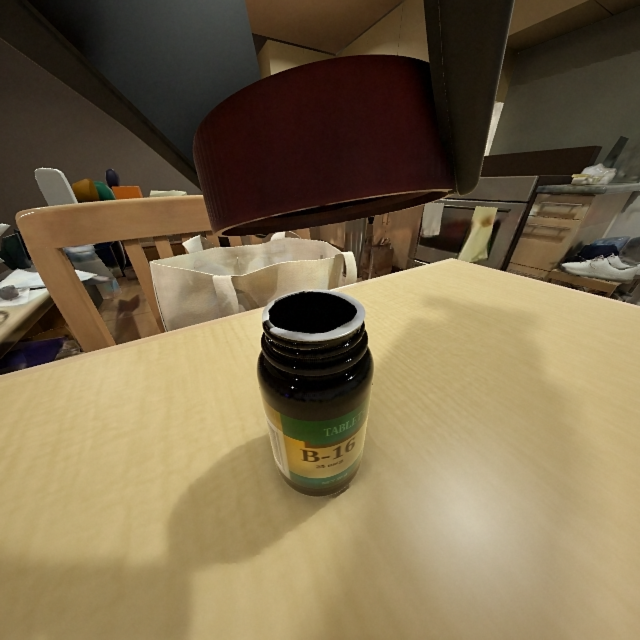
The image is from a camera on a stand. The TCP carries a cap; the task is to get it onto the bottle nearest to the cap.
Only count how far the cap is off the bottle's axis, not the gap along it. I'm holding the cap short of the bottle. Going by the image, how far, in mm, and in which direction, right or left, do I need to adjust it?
4.3 mm, left
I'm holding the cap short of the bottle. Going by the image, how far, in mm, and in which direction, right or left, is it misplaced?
4.3 mm, right
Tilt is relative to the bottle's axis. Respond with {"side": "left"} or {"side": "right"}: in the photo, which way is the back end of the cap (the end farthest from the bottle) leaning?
{"side": "left"}
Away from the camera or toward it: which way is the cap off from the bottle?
toward
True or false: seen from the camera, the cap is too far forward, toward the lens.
True
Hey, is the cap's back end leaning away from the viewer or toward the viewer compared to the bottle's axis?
Away
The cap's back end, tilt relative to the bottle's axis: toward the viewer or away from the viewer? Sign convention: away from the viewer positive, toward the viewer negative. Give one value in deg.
12
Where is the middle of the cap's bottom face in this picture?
[329, 218]
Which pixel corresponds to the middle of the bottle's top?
[313, 309]
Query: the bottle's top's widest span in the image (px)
104 px
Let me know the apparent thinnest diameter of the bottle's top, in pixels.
50 px
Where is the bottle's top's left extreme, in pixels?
[262, 310]
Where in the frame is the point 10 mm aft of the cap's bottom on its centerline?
[321, 155]
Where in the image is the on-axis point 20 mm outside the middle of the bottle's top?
[311, 252]
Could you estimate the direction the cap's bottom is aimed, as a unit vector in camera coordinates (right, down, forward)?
[0.16, 0.93, 0.33]
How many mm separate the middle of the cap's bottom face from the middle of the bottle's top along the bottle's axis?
32.7 mm
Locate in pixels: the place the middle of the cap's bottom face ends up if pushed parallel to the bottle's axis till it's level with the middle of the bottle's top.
[329, 355]
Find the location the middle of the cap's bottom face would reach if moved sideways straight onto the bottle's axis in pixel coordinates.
[310, 206]
